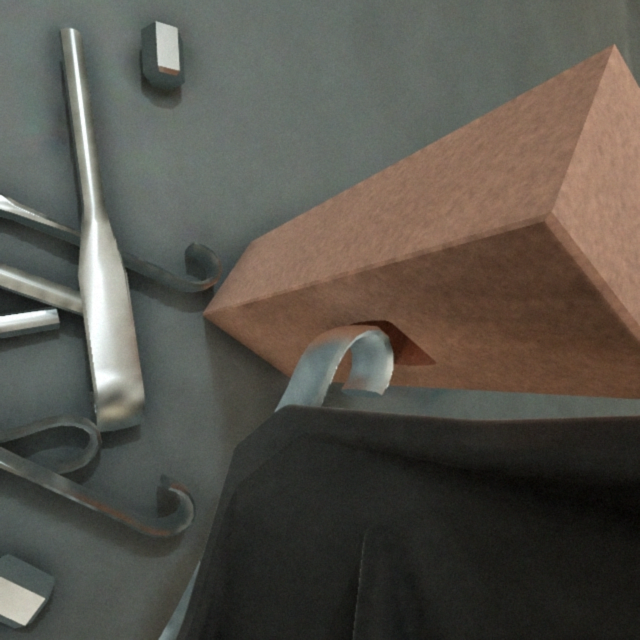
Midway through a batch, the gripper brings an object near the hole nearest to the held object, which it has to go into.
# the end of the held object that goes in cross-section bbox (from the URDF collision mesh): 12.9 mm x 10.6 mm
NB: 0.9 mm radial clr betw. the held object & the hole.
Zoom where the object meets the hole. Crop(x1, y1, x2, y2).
crop(240, 190, 480, 430)
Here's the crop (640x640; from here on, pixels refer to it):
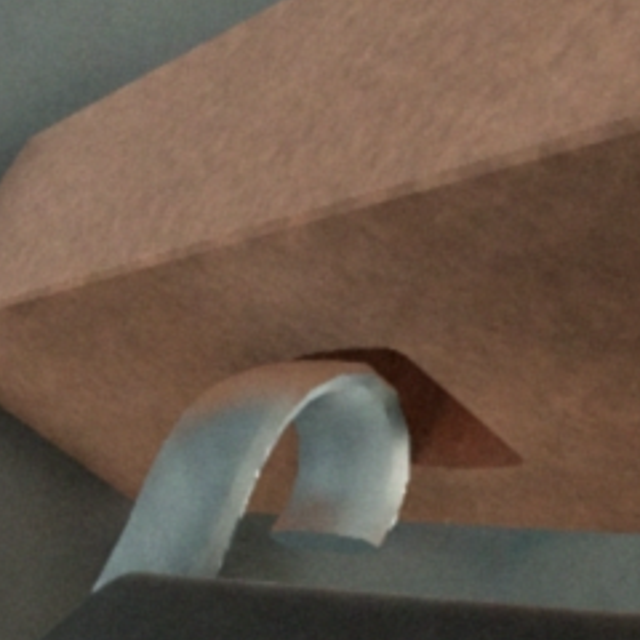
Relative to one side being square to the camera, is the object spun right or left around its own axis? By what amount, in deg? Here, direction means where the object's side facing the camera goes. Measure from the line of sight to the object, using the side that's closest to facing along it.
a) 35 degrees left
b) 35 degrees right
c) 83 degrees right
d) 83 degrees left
b
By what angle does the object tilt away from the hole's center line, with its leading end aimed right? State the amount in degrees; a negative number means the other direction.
-1
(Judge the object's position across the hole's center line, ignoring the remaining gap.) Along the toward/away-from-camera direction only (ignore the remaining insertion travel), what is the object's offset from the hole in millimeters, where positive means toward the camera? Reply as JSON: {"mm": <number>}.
{"mm": 5.2}
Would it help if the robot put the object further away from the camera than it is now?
Yes
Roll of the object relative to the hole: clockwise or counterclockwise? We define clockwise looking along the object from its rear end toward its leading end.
clockwise
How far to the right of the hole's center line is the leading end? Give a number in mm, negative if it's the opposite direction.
-5.2
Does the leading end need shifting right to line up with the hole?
yes
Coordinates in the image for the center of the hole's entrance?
(403, 411)
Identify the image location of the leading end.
(334, 376)
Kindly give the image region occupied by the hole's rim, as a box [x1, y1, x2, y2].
[278, 342, 535, 468]
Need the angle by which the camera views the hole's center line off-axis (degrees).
67 degrees
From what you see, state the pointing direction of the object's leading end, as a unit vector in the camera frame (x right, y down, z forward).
[0.44, -0.81, 0.39]
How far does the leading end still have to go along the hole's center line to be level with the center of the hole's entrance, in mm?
2.1 mm
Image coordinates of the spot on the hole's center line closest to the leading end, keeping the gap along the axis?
(391, 436)
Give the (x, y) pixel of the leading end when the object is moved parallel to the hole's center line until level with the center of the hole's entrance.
(348, 350)
